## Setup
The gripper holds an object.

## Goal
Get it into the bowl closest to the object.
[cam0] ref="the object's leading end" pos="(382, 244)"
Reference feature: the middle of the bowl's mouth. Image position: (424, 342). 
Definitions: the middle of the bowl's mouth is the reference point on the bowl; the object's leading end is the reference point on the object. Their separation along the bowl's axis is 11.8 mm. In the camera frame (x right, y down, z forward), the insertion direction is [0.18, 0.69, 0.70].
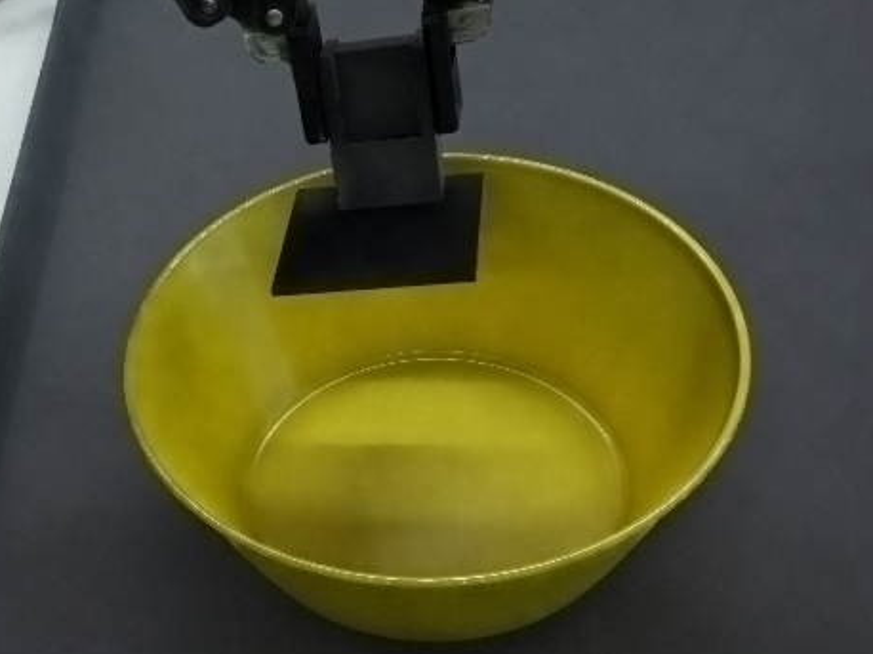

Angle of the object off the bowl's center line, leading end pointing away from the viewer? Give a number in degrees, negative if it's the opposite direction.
-17

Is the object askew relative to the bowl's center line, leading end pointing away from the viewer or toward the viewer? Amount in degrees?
toward, 17 degrees

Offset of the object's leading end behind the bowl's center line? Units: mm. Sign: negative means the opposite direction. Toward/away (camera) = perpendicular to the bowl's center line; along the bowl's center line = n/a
31

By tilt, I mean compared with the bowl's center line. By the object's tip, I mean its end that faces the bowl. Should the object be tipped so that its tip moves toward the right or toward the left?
Its tip should move toward the left.

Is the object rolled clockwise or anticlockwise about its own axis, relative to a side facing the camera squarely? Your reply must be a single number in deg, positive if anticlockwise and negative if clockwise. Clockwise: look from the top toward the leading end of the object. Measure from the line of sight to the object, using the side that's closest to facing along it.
-8
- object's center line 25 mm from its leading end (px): (372, 167)
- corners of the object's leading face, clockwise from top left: (300, 212), (486, 195), (476, 282), (271, 297)
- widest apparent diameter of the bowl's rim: 605 px
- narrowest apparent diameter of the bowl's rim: 418 px
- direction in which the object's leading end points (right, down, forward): [0.20, 0.86, 0.46]
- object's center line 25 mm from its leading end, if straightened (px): (378, 179)
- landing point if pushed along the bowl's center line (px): (384, 274)
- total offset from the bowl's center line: 33 mm
